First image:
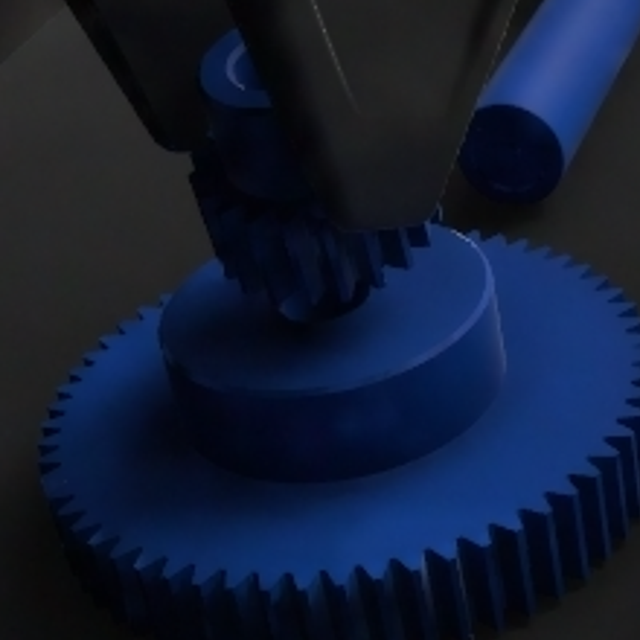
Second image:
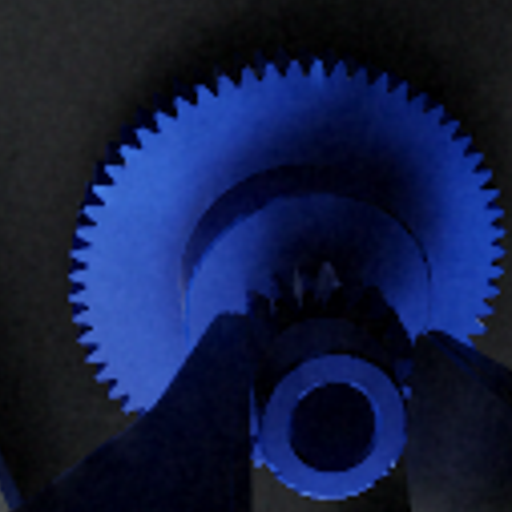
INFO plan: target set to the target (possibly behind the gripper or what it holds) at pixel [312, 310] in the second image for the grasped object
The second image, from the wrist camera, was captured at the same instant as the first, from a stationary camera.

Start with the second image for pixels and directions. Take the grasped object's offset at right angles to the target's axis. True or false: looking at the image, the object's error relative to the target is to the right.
False

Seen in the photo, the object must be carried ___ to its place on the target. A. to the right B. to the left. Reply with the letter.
A

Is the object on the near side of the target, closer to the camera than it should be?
No

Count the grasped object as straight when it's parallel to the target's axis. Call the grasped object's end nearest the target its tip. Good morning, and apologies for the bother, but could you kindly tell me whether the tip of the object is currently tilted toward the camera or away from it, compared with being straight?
Away

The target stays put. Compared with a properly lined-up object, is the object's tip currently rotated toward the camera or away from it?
The tip is rotated 12.6° away from the camera.
